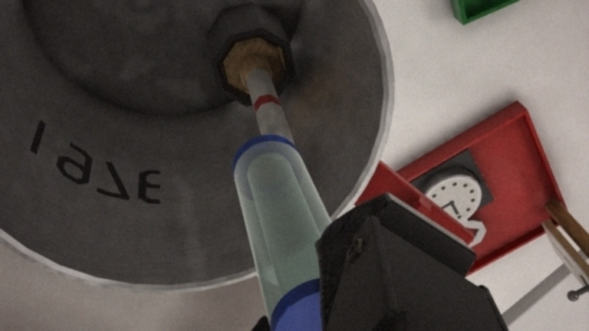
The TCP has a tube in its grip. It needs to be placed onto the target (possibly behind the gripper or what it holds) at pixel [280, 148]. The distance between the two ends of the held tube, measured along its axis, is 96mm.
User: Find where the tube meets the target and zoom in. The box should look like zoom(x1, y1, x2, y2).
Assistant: zoom(150, 60, 320, 230)
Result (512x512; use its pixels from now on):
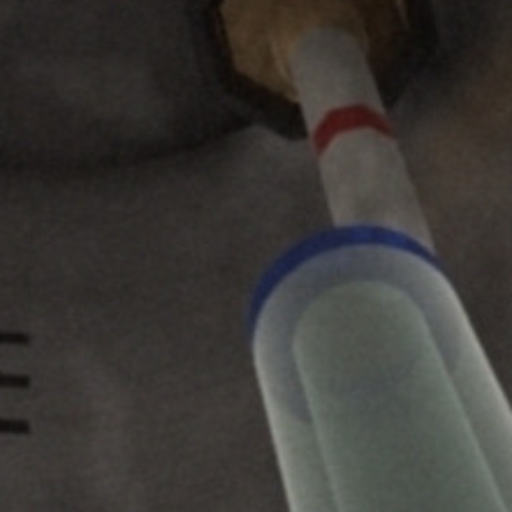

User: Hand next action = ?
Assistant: Tilt the tube's tail end 2° left and 5° to the far side, pivoting on its leading end. Shift the tube 7 mm right. Then push it straight on.

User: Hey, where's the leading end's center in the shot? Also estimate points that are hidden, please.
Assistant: (352, 319)

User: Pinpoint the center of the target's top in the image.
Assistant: (393, 267)

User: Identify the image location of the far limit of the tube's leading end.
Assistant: (378, 404)

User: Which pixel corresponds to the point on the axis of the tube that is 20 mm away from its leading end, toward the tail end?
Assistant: (378, 393)

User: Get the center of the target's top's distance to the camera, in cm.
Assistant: 25.0 cm

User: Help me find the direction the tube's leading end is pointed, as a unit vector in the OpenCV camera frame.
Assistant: [-0.20, -0.46, 0.87]

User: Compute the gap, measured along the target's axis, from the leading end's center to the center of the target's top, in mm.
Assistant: 9

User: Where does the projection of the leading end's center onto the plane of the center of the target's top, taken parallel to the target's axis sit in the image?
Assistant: (342, 284)

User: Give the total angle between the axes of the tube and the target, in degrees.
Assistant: 6
